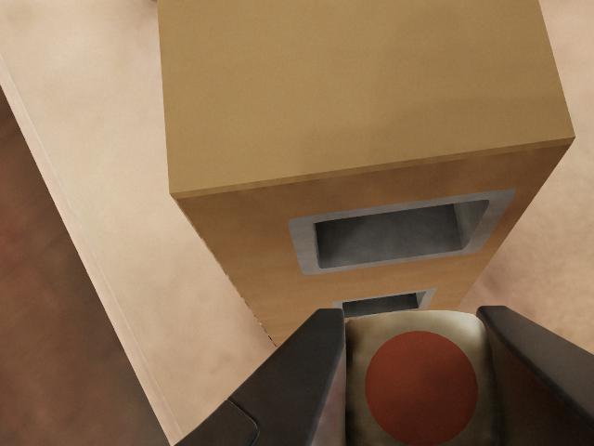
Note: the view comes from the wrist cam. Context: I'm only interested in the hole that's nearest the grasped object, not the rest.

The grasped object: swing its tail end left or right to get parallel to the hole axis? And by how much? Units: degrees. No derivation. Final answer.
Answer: 5 degrees right
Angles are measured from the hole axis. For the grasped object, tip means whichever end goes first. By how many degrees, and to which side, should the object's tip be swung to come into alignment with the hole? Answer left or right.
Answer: 5 degrees, left
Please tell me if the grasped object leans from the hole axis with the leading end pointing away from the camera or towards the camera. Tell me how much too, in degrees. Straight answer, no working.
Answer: 1 degree towards
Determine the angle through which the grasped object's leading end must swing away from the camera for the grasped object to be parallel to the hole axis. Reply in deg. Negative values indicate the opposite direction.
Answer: 1
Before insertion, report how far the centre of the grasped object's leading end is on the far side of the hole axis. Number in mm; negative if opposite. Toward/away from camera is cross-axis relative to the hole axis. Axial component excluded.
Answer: -2.8
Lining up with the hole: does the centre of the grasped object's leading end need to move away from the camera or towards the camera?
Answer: Away
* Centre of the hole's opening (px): (395, 237)
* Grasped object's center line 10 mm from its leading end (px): (413, 388)
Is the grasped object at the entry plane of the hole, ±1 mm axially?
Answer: No
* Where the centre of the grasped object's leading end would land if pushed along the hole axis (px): (393, 233)
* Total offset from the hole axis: 2.8 mm
